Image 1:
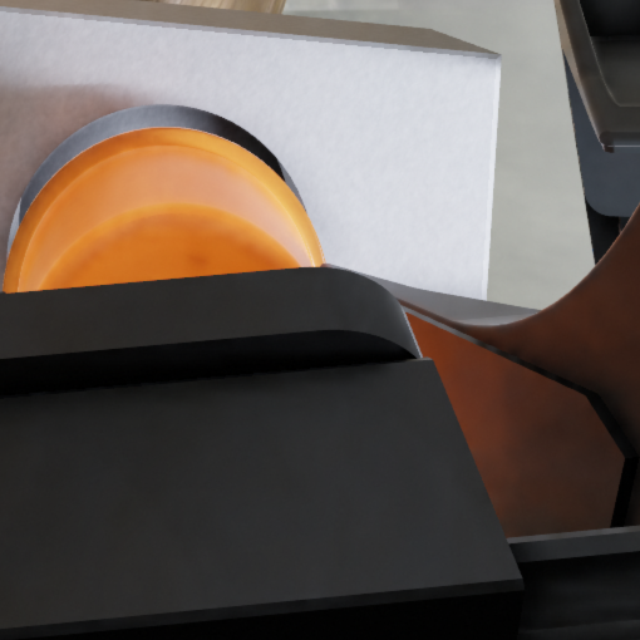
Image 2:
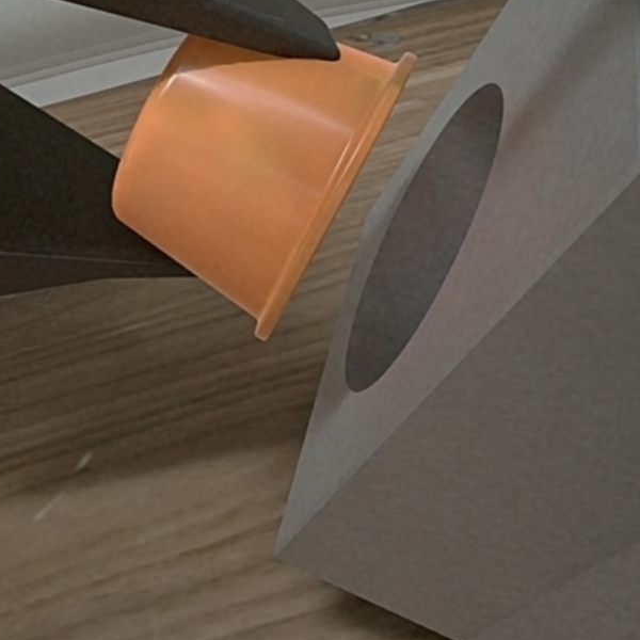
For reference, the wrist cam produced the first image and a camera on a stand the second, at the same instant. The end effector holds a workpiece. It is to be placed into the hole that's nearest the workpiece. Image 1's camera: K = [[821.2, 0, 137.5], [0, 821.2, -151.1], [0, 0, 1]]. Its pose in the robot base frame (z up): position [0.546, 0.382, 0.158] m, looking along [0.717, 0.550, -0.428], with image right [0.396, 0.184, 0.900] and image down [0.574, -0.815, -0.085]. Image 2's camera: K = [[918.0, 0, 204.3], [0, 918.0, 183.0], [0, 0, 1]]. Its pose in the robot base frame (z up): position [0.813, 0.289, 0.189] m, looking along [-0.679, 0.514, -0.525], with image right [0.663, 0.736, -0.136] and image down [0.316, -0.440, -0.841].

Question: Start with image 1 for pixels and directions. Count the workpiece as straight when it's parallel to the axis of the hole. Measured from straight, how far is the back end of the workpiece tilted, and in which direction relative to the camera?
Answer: 7.2°, toward the camera
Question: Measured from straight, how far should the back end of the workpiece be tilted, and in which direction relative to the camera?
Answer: 7.2°, away from the camera
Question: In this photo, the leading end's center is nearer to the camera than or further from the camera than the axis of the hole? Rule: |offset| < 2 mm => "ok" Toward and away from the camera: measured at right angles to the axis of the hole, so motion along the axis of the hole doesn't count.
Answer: ok
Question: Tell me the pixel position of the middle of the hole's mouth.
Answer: (161, 262)
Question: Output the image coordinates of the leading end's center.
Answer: (166, 296)
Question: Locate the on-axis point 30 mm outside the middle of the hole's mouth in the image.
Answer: (171, 334)
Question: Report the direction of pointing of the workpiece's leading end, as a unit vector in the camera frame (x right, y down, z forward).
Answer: [-0.01, 0.20, 0.98]
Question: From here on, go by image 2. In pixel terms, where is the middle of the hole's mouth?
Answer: (417, 236)
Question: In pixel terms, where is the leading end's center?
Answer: (340, 200)
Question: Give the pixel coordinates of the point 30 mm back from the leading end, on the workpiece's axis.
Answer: (206, 129)
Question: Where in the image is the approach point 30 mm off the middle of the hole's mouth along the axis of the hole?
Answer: (277, 172)
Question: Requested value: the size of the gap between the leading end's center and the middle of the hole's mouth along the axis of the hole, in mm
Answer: 16.4 mm
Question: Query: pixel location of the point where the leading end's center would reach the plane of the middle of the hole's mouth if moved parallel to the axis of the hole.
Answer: (417, 235)
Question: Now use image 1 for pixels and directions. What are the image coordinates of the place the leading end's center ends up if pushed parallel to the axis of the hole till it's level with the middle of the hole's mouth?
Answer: (161, 260)
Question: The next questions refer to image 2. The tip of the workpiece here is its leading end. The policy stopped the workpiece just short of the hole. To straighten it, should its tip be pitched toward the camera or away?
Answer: Its tip should be pitched away from the camera.
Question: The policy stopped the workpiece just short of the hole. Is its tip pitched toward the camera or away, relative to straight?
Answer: Its tip is pitched toward the camera.
